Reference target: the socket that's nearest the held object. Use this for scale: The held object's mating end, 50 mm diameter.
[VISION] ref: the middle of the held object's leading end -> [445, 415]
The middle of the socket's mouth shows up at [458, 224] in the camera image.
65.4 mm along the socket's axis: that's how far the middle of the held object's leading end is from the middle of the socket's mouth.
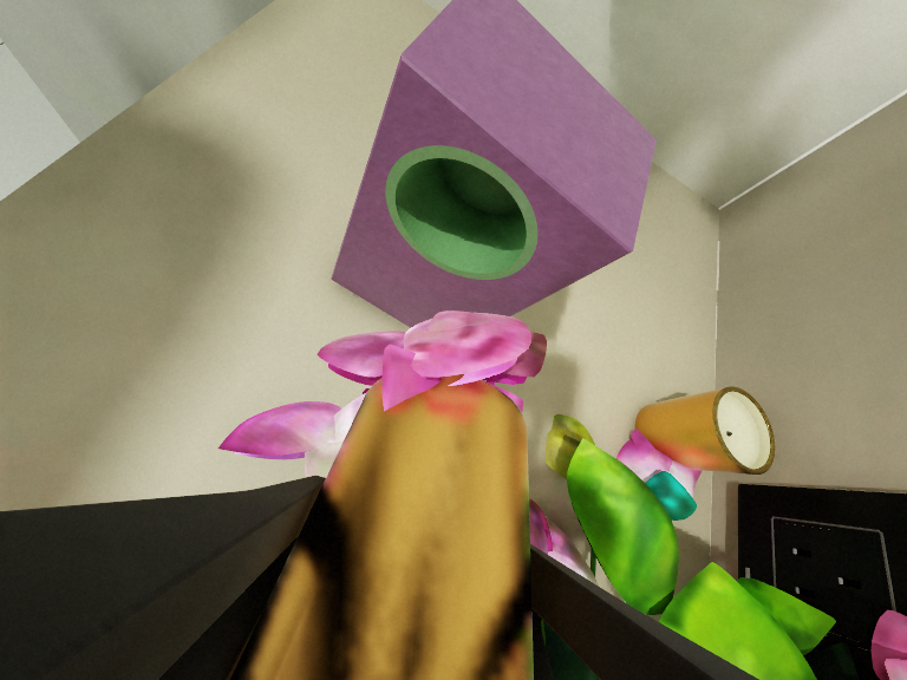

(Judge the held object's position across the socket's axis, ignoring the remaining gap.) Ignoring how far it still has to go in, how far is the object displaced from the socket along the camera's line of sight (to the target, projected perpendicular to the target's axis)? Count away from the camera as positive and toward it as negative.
+2.1 mm
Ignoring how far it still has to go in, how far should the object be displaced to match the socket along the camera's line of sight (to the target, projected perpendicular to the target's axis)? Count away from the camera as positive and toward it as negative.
-2.1 mm
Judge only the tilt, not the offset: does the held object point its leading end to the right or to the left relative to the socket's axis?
Left
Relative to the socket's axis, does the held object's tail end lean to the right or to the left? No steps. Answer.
Right
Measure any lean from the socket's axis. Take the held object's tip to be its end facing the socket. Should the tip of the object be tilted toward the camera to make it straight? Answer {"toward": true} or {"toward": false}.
{"toward": true}
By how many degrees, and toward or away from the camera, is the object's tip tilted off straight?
19 degrees, away from the camera.
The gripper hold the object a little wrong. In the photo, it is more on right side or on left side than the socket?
Right side
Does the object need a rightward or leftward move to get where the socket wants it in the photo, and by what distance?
Leftward, 23.0 mm
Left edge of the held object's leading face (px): [369, 390]
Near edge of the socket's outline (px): [477, 167]
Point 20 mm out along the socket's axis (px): [436, 264]
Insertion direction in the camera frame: [0.37, -0.82, 0.43]
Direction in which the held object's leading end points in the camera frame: [0.17, -0.71, 0.69]
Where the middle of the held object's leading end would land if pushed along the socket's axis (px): [512, 256]
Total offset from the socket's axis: 0.0231 m
